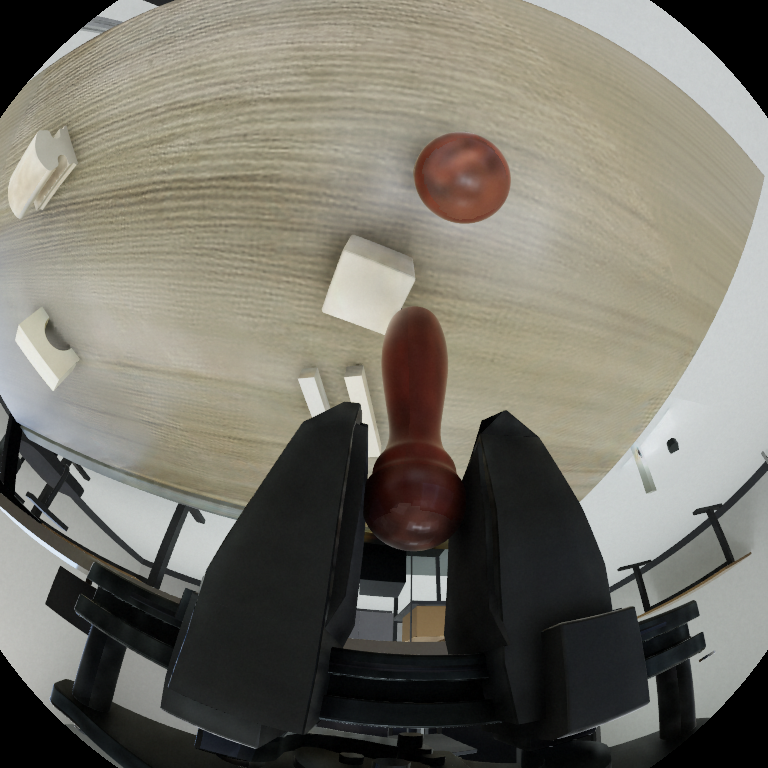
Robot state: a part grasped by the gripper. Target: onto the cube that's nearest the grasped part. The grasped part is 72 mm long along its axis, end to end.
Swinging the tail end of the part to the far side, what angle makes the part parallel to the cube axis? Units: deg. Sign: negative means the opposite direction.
1
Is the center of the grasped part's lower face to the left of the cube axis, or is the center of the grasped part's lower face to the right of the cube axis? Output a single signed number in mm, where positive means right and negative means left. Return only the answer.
17.9
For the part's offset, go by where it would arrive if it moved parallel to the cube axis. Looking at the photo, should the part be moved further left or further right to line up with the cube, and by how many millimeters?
Further left, 17.9 mm
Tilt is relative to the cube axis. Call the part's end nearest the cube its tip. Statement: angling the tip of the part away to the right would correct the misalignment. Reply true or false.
false
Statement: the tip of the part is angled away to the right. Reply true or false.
true
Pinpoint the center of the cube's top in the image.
(366, 295)
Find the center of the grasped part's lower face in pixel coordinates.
(414, 328)
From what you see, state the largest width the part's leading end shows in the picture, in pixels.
52
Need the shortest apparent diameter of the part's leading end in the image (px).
46
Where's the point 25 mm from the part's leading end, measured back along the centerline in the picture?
(414, 372)
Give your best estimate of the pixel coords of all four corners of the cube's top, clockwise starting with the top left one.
(342, 249), (416, 278), (387, 337), (320, 312)
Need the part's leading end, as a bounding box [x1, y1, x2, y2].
[388, 304, 440, 351]
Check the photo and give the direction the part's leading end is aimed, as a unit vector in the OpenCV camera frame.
[0.07, -0.60, 0.80]
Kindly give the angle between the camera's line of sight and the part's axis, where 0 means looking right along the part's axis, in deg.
27
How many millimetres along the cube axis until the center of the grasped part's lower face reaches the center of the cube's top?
24.1 mm
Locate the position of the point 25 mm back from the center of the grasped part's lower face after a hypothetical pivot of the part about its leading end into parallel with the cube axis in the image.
(417, 374)
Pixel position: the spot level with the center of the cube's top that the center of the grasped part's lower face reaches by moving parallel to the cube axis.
(412, 299)
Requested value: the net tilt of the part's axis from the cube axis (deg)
2
